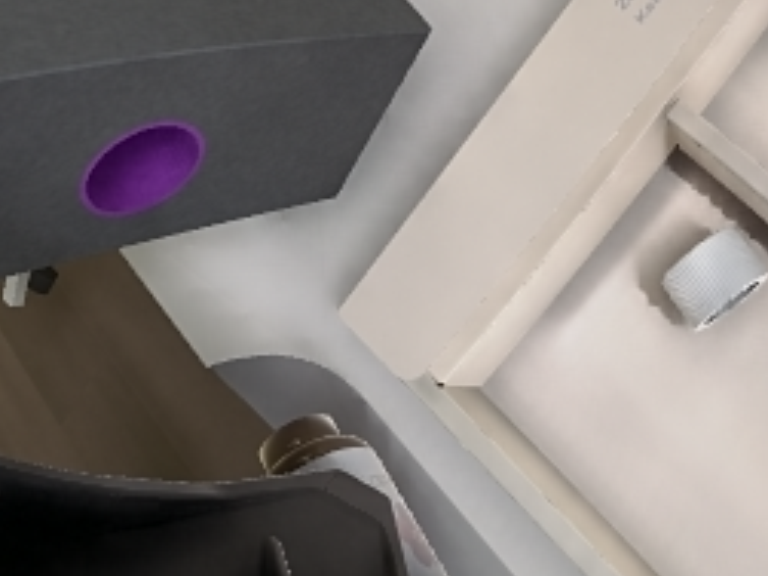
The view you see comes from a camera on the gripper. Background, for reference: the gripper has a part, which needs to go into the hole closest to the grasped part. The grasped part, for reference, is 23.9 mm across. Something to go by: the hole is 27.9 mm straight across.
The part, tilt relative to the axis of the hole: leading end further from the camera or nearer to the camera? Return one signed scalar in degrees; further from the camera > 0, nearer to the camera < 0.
12

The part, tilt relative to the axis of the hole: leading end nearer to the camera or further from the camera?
Further

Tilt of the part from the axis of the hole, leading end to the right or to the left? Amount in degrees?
1 deg right

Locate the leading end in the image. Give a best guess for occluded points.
x=296, y=439

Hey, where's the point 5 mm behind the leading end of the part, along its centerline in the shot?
x=307, y=460

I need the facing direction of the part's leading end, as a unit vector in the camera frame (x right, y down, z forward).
[-0.43, -0.74, 0.51]

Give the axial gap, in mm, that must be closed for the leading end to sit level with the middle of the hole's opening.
71.5 mm

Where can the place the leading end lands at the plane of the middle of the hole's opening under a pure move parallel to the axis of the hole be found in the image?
x=143, y=170

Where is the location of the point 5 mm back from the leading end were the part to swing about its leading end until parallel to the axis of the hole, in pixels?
x=308, y=461

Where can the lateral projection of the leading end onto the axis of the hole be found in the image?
x=295, y=440

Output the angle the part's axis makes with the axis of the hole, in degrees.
12
